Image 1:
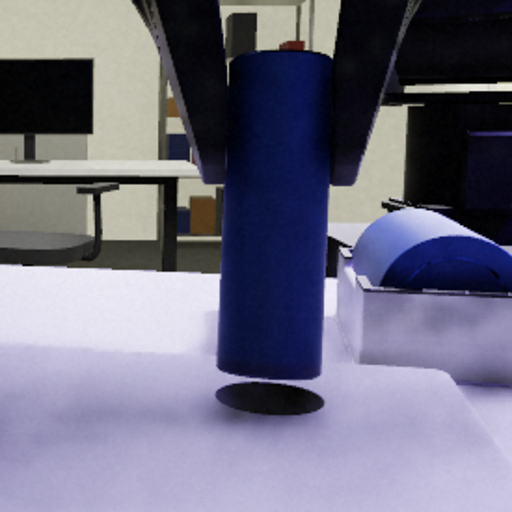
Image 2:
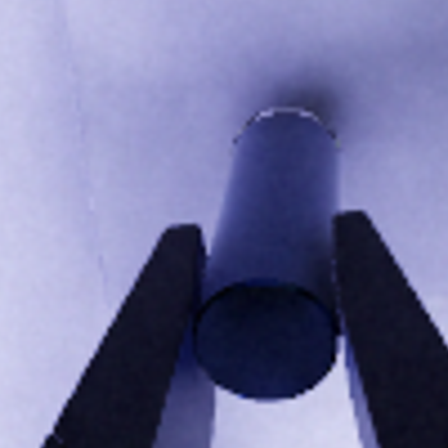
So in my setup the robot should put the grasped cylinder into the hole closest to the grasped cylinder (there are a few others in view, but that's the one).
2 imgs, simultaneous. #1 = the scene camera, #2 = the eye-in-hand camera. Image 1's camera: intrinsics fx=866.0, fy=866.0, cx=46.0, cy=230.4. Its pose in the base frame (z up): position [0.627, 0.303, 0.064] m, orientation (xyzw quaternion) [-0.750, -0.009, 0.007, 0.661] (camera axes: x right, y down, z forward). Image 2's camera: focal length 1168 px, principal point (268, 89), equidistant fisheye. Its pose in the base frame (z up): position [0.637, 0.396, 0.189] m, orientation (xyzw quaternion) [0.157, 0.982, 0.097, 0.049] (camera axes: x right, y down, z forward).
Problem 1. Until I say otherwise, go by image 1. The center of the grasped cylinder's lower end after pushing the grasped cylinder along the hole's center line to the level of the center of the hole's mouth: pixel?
(267, 399)
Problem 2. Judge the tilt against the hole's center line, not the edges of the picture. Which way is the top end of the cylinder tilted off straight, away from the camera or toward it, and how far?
Away from the camera, 8 degrees
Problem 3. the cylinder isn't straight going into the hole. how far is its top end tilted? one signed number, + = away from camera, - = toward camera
+8°
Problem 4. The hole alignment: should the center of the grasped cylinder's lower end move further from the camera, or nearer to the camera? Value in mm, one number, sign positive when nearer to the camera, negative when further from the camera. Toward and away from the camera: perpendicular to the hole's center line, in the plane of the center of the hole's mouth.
-1.5
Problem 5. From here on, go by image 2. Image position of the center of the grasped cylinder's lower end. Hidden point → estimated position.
(286, 161)
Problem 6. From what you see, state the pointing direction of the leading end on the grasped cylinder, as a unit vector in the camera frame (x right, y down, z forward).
[0.06, -0.35, 0.94]
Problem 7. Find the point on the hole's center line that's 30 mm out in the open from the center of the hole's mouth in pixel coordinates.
(274, 227)
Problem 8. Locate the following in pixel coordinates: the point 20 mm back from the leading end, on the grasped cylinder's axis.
(279, 223)
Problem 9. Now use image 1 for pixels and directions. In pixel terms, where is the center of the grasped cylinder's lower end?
(267, 372)
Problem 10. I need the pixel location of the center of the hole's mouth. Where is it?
(269, 397)
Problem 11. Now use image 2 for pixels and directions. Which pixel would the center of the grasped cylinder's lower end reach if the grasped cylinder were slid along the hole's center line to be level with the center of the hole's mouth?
(287, 153)
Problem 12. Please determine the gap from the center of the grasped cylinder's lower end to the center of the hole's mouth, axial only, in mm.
4.4
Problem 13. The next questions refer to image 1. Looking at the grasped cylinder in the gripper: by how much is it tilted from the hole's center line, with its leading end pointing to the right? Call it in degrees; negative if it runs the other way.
0
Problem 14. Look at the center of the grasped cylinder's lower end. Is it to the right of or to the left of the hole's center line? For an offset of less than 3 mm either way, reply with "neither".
neither
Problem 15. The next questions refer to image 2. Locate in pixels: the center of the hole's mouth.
(286, 163)
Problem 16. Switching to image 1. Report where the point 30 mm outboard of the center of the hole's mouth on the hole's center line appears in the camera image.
(275, 210)
